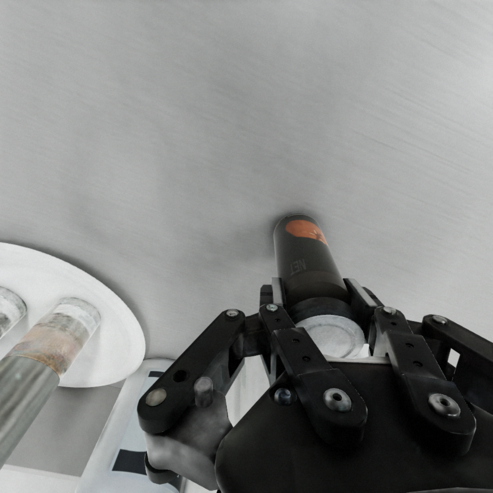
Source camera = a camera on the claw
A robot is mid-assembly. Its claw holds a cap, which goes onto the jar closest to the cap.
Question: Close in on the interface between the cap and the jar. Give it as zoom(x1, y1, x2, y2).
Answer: zoom(270, 260, 400, 390)
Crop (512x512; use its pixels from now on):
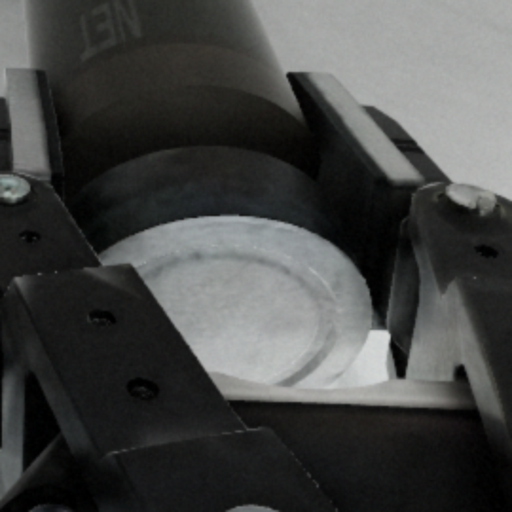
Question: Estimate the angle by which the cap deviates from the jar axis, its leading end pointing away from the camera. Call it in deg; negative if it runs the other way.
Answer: 0
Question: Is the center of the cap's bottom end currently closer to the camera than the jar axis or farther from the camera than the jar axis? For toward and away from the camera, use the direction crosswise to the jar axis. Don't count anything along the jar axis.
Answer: Farther
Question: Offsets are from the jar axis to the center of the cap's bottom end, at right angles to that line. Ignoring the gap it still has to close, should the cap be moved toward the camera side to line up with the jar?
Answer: Yes
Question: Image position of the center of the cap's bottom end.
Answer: (190,254)
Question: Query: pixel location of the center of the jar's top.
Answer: (179,192)
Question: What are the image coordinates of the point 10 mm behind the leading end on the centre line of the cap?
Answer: (205,313)
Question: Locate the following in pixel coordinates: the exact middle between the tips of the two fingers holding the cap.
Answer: (156,120)
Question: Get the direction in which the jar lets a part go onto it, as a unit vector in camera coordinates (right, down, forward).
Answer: [0.04, -0.53, 0.85]
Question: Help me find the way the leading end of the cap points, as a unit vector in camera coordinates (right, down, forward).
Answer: [0.04, -0.52, 0.85]
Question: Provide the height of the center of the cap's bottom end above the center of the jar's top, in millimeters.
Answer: 8.4
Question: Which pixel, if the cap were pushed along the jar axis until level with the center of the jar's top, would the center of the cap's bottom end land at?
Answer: (179,208)
